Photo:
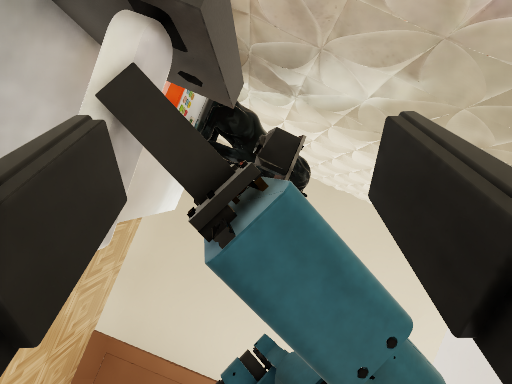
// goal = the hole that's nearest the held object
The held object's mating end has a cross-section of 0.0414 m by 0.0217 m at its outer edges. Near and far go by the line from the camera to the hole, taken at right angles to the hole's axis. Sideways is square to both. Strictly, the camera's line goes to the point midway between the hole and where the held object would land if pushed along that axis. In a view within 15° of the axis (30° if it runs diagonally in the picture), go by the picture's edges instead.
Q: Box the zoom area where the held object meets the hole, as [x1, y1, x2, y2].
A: [40, 0, 270, 230]
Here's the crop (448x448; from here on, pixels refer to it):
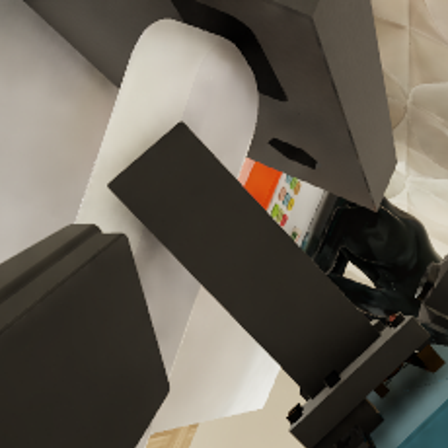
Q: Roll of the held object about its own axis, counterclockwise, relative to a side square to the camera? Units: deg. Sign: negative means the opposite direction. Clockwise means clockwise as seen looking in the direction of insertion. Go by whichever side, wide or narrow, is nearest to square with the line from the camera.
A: 27.3
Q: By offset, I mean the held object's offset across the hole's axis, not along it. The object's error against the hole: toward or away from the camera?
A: Toward
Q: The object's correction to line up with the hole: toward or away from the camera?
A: Away
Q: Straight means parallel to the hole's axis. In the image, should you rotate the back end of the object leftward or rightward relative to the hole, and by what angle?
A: Leftward, 3.8°
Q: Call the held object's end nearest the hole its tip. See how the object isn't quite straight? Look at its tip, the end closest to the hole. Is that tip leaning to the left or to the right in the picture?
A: Left
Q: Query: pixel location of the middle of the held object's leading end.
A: [217, 46]
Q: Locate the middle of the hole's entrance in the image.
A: [232, 53]
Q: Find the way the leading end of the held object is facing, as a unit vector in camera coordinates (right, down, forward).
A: [0.33, -0.94, -0.03]
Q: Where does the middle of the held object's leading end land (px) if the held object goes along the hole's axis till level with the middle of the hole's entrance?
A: [221, 36]
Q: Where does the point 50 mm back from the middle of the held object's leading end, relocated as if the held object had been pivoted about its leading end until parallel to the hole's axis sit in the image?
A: [147, 209]
